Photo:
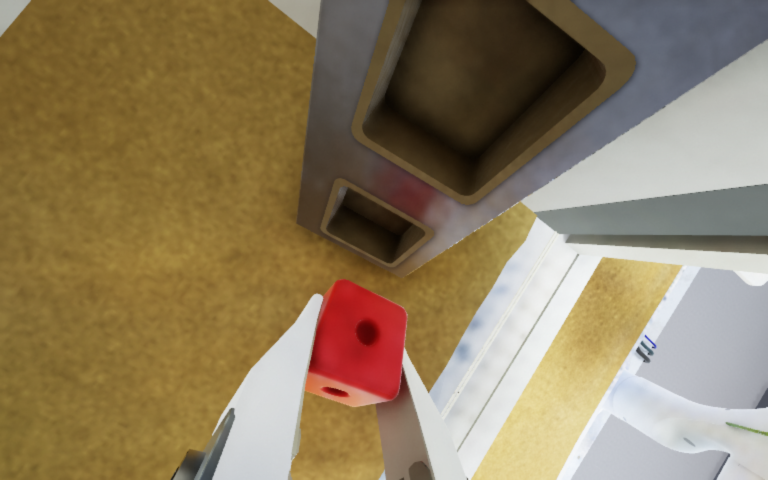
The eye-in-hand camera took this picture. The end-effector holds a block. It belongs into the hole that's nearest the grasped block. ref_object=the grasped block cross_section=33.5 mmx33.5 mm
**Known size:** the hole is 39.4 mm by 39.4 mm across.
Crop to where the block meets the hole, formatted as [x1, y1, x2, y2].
[280, 120, 600, 440]
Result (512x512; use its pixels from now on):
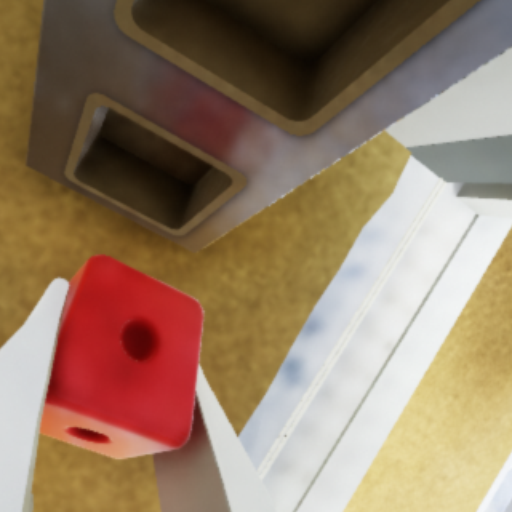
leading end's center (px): (126, 298)
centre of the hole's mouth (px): (144, 178)
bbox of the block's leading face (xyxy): [55, 246, 207, 337]
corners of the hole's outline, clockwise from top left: (98, 101), (237, 179), (176, 231), (71, 177)
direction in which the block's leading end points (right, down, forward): [0.17, -0.68, 0.71]
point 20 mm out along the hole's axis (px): (117, 236)
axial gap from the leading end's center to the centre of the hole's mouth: 29.5 mm
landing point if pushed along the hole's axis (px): (161, 214)
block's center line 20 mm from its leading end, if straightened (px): (96, 372)
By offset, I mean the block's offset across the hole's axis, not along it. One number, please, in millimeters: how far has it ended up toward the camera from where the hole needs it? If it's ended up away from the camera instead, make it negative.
-15.2 mm
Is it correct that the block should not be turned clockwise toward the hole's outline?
Yes
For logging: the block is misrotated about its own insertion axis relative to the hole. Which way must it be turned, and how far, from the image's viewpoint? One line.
counterclockwise 5.1 degrees
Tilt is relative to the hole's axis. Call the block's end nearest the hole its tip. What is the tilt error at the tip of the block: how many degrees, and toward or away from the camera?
12.9° away from the camera
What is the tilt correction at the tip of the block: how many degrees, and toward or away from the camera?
12.9° toward the camera
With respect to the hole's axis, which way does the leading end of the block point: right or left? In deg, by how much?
5.4° left
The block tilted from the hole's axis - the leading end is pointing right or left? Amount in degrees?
5.4° left
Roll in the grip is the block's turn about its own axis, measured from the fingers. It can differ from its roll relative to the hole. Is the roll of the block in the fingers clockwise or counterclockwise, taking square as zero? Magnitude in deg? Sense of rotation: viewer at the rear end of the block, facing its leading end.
3.2° counterclockwise
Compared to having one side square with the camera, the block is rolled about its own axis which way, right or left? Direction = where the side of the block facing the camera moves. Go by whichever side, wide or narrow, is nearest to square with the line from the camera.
right
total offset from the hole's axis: 17.7 mm
